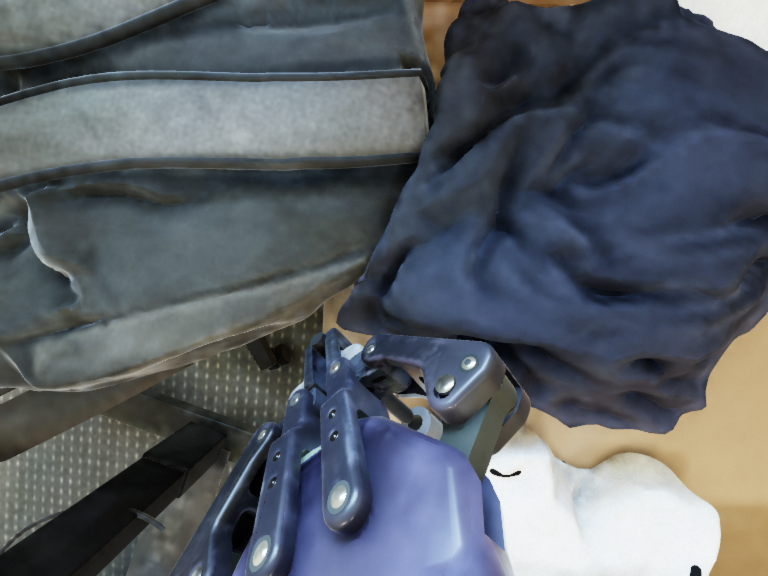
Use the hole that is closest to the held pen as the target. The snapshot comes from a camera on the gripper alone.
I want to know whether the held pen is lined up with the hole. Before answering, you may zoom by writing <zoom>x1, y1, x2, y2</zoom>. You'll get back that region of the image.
<zoom>350, 370, 450, 470</zoom>
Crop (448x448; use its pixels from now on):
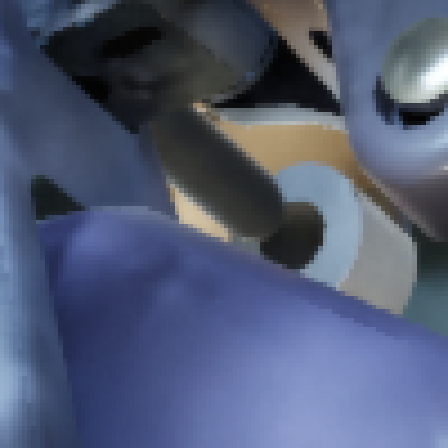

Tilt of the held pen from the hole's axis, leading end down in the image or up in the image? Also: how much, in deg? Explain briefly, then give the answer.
Leading end at [262, 213]
20 mm back along its center line: [189, 151]
If it were straight, that would be at [189, 149]
The difference has a component of 1.3 px down in the image
At about 6.96 px/mm, that's 1.3 / 6.96 = 0.2 mm
Its back end leans asin(0.2 / 20) = 1° that way, so its leading end points up in the image
Answer: 1° up

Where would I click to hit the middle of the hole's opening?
[292, 236]

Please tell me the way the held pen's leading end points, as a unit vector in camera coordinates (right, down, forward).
[0.58, 0.67, 0.47]

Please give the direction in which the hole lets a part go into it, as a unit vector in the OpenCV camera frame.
[0.58, 0.68, 0.45]

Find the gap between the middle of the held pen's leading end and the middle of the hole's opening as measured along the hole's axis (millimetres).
5.4

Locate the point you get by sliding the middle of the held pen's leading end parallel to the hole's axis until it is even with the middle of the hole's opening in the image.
[280, 230]

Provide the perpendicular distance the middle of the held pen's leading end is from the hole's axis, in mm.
2.6
